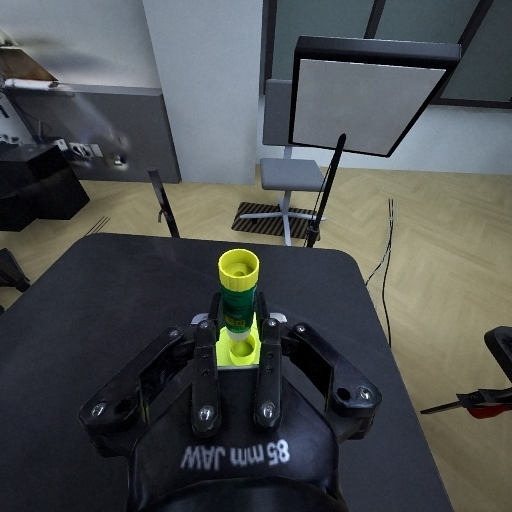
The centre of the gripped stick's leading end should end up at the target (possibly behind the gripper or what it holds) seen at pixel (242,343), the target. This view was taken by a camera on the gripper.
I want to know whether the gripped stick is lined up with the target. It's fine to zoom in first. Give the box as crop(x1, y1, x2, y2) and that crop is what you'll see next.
crop(180, 260, 290, 370)
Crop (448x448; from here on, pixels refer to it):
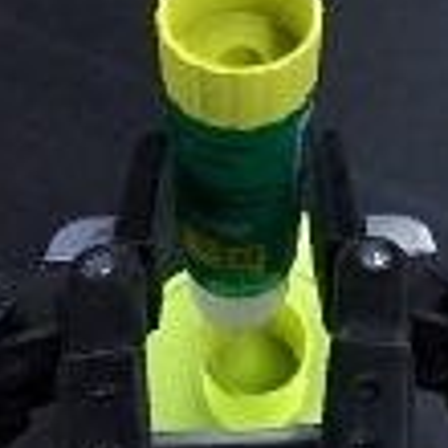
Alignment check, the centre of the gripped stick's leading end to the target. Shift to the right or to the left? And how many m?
right, 0.0042 m
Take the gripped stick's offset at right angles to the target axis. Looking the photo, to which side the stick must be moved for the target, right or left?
Right
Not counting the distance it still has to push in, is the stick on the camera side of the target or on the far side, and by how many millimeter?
On the far side, 11.3 mm.
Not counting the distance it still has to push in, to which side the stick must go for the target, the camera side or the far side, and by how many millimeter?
To the camera side, 11.3 mm.
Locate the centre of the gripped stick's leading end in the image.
[239, 287]
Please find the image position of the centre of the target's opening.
[255, 341]
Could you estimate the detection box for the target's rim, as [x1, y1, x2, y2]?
[204, 292, 306, 395]
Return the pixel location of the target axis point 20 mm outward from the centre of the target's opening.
[255, 311]
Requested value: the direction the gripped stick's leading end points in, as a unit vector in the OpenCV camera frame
[-0.06, 0.71, 0.70]
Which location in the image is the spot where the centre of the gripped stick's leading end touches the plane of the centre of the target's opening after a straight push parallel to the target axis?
[240, 301]
